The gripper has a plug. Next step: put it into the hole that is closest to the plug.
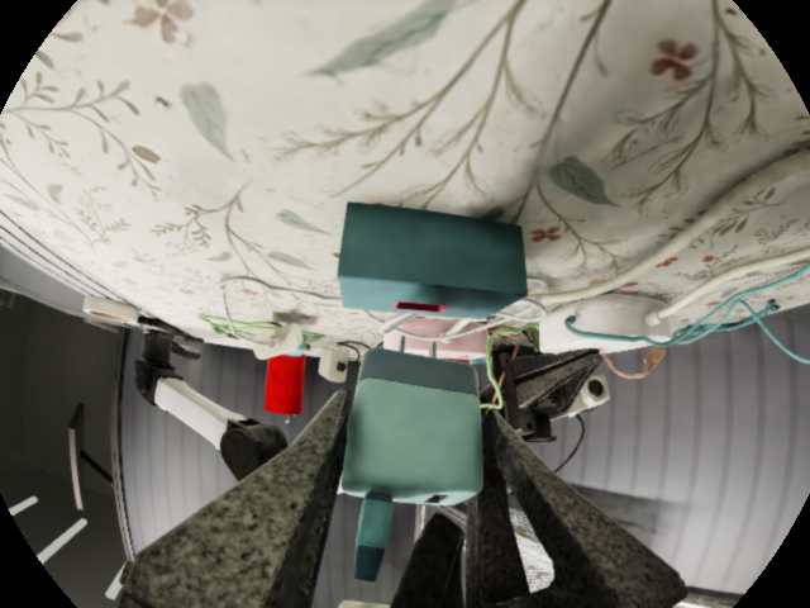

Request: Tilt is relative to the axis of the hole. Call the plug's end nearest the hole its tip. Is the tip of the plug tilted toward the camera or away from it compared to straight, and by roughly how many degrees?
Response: Away from the camera, 32°
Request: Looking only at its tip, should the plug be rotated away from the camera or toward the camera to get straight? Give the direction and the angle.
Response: Toward the camera, 32°
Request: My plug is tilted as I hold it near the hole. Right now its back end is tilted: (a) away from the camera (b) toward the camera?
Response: b
